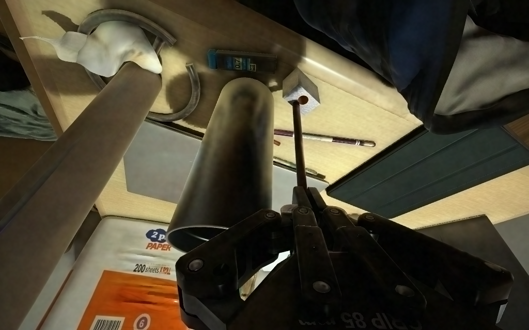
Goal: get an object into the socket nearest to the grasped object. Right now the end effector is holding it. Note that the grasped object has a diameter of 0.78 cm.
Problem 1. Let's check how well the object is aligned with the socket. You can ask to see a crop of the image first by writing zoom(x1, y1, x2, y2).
zoom(240, 50, 340, 150)
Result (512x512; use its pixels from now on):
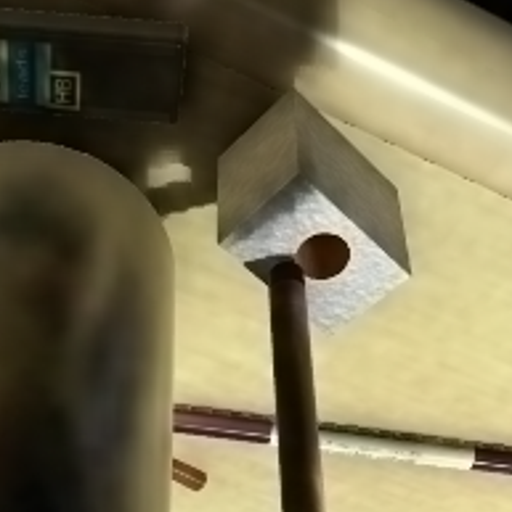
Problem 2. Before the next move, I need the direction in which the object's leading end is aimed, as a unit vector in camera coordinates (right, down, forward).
[0.04, -0.82, 0.57]
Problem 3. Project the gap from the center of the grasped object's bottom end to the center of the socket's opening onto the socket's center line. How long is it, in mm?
2.0 mm
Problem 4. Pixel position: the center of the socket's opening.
(322, 256)
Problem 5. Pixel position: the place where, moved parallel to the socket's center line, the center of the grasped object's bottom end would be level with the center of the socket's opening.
(285, 267)
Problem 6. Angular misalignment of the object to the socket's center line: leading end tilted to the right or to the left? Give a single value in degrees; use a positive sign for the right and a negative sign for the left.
-1
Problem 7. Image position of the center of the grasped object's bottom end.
(285, 273)
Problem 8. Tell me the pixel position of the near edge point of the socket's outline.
(321, 233)
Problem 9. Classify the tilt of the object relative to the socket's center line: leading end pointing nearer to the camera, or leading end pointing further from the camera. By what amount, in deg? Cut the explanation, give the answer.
4° nearer
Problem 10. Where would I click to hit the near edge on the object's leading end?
(284, 258)
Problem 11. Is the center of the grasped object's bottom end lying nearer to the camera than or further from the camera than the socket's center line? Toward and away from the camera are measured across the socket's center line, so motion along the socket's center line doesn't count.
further
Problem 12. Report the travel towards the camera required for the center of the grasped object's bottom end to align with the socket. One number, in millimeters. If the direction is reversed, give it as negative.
1.6
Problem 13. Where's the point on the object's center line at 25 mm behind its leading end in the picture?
(291, 353)
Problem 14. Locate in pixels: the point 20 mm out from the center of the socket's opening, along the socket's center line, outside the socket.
(327, 313)
